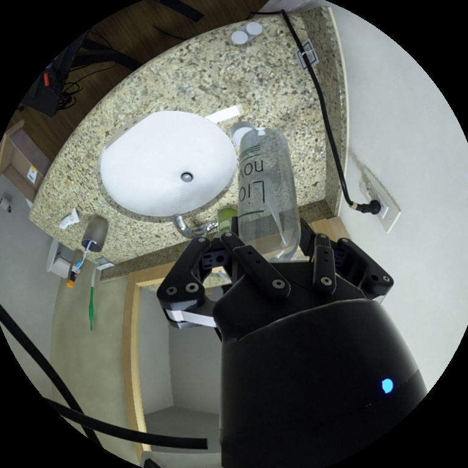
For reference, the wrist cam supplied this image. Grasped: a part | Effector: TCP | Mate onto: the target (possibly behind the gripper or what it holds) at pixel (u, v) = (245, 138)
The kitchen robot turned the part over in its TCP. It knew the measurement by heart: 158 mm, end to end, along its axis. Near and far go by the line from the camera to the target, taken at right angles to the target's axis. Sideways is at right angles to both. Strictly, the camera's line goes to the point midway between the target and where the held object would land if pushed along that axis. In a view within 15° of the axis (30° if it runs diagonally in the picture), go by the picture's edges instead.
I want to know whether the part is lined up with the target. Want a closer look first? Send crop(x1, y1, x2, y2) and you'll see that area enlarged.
crop(200, 70, 360, 230)
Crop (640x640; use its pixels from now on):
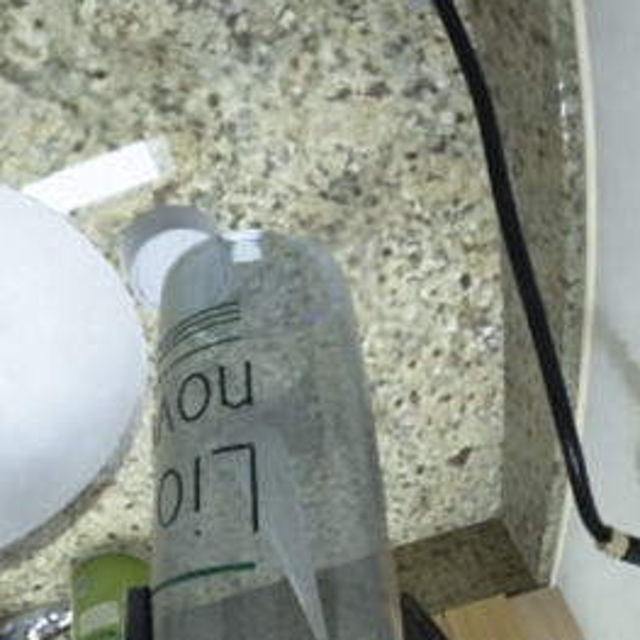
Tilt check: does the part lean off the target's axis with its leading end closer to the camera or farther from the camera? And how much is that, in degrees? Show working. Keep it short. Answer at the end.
Leading end at (254, 290)
50 mm back along its center line: (265, 434)
If it were straight, that would be at (302, 378)
The difference has a component of 50.1 px farther from the camera
At about 3.16 px/mm, that's 50.1 / 3.16 = 15.9 mm
Its back end leans asin(15.9 / 50) = 19° that way, so its leading end points closer to the camera
Final answer: Closer, 19°
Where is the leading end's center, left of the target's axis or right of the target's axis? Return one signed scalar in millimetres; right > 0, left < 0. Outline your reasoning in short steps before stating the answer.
Leading end at (254, 290), target at (182, 274)
Gap along the axis ≈ 21.5 mm
Pushed straight on, it lands at (239, 262)
Its miss has a component of 56.7 px right
Scale that way ≈ 3.12 px/mm
Offset = 56.7 / 3.12 = 18.2 mm
Final answer: 18.2
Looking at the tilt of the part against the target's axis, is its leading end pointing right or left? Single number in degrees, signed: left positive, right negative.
-16
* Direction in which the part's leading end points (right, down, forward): [0.02, -0.98, 0.19]
